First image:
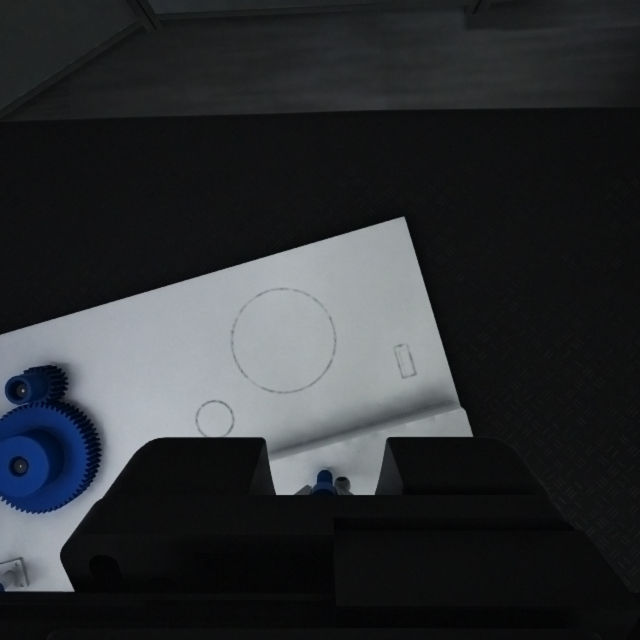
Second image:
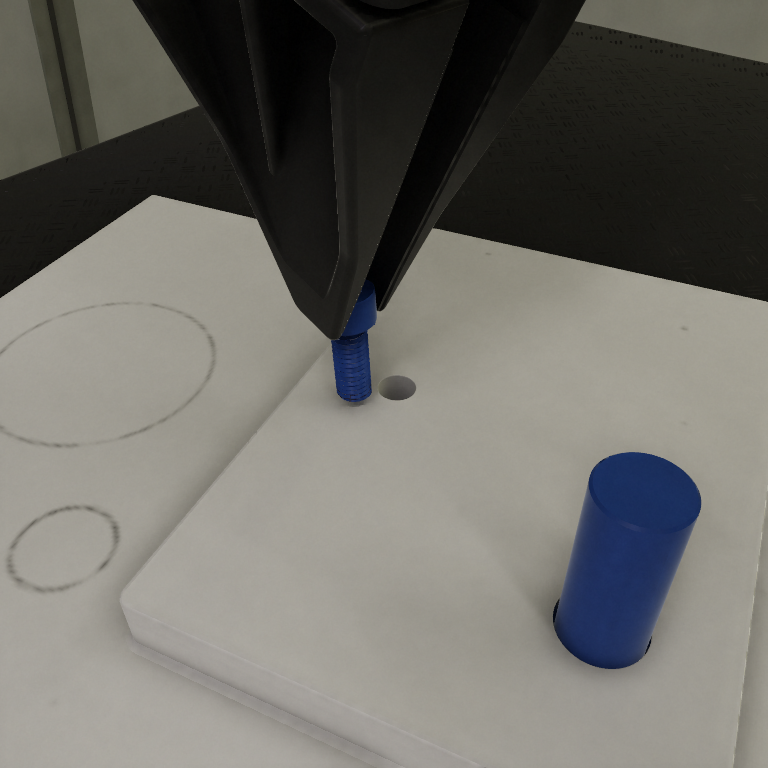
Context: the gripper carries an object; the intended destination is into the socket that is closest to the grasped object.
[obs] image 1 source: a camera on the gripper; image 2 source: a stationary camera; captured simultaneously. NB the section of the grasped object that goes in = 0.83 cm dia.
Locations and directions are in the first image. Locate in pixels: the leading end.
[324, 477]
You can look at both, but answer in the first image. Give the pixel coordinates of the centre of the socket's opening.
[342, 485]
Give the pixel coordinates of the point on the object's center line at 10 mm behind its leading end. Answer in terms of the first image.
[324, 485]
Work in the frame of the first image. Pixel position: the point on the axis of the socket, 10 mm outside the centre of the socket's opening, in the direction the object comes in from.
[343, 495]
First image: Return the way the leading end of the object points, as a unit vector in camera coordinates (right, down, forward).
[0.05, 0.07, 1.00]
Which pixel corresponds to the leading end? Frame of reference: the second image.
[354, 391]
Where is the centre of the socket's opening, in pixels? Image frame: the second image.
[396, 387]
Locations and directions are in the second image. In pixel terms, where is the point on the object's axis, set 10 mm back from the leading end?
[350, 357]
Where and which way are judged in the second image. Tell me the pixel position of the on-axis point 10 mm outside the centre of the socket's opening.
[397, 354]
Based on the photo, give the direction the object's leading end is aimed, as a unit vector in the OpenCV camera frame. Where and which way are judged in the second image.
[0.06, 0.77, 0.63]
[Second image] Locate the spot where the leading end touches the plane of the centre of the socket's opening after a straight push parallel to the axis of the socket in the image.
[354, 397]
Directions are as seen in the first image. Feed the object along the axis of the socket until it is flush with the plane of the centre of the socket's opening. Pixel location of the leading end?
[324, 475]
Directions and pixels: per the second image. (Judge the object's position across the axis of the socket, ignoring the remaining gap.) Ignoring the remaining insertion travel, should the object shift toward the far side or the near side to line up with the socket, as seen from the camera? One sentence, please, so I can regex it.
It should shift toward the far side.
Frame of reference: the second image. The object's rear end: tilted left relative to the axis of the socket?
Yes
